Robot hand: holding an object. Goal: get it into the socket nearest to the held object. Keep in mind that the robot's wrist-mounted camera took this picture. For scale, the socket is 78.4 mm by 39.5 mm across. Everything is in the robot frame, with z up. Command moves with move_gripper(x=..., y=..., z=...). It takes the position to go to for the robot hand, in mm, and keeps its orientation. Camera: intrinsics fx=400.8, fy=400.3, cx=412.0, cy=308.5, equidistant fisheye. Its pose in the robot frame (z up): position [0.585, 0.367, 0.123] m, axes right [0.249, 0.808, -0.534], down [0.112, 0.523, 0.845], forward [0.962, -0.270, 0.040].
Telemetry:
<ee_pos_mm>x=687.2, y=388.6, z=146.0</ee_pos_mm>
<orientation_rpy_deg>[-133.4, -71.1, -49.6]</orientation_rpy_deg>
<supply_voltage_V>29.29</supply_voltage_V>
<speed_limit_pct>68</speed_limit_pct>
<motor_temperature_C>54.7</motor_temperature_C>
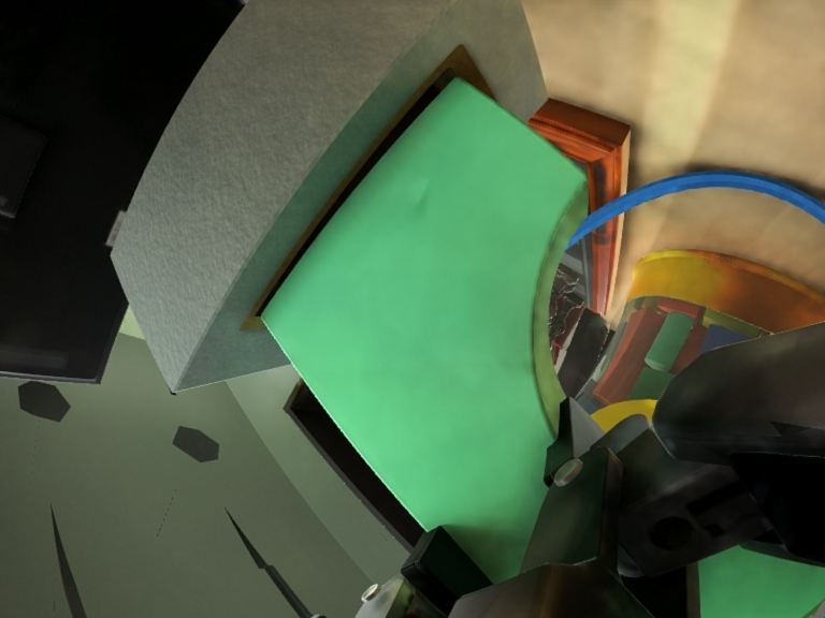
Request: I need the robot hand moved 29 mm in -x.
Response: move_gripper(x=658.2, y=388.6, z=146.0)
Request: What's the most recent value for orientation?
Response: [-133.4, -71.1, -49.6]
